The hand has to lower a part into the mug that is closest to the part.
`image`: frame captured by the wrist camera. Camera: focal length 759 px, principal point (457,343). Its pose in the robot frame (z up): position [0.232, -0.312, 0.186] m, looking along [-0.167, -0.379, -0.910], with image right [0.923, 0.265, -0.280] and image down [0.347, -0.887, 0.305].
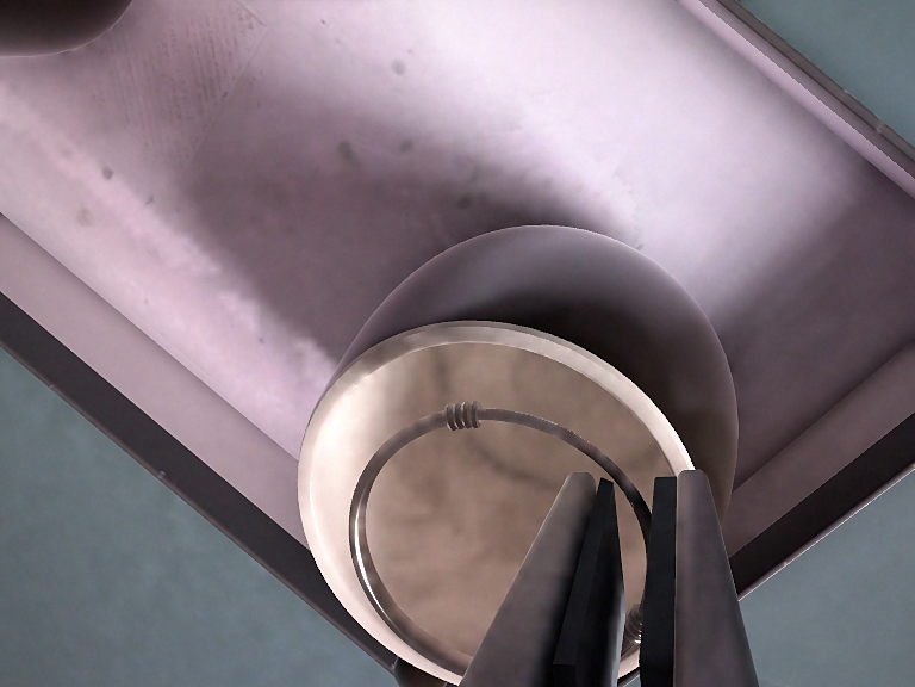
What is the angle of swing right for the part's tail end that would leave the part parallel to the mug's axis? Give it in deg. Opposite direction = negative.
-1
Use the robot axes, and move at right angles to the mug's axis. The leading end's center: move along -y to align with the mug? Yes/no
yes
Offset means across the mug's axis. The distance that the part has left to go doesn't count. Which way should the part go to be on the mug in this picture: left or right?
left
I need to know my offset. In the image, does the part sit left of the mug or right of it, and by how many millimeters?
Right of it, 4 mm
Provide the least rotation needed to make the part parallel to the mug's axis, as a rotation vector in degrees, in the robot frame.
[-1, -1, 0]
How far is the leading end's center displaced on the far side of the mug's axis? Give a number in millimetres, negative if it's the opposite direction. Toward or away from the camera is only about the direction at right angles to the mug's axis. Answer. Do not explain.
-6
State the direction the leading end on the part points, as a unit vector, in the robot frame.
[-0.02, 0.02, -1.00]
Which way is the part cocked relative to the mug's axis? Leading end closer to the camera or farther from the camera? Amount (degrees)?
closer, 1°
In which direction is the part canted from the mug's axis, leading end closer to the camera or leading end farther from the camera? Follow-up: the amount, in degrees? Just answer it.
closer, 1°
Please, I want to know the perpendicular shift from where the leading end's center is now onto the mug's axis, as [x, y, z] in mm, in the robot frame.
[-4.2, -5.8, 0.0]
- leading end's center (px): (504,543)
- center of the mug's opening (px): (485,525)
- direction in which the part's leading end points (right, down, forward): [0.27, -0.33, 0.91]
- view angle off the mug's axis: 35°
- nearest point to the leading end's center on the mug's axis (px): (468,561)
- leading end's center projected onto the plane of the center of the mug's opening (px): (519,507)
